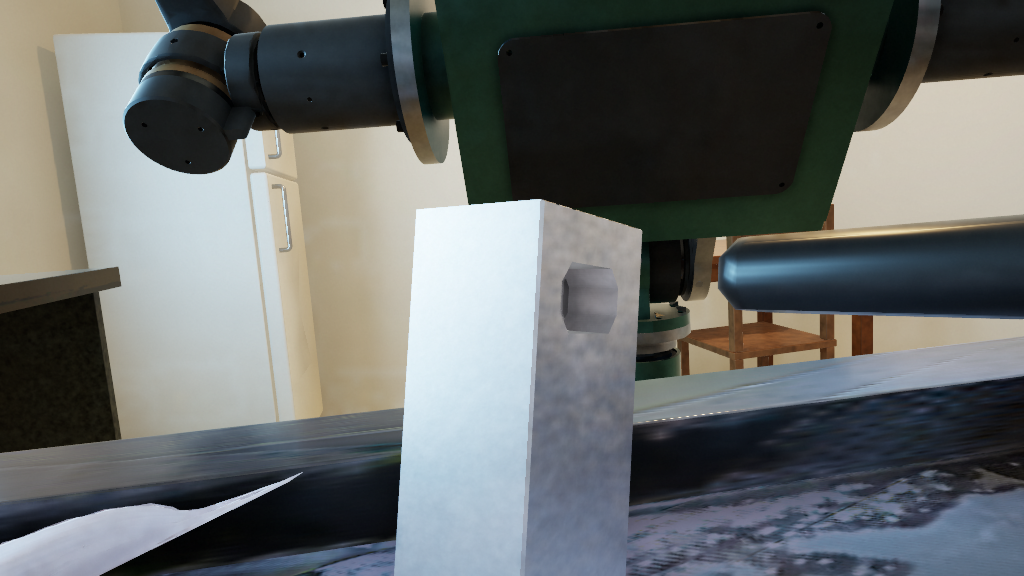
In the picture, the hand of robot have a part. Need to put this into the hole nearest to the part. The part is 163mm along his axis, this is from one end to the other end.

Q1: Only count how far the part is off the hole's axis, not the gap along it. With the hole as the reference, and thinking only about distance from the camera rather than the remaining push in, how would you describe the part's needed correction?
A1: Closer to the camera

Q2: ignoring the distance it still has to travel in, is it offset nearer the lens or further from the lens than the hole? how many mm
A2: further from the lens, 3.5 mm

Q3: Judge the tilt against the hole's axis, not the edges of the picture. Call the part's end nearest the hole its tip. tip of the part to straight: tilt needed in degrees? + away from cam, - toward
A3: -16°

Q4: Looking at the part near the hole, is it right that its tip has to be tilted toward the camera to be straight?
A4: Yes

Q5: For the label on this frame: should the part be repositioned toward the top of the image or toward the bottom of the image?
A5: Bottom

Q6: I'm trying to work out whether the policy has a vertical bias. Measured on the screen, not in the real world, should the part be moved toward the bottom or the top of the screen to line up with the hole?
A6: Bottom

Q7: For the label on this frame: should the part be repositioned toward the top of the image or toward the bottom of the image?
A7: Bottom
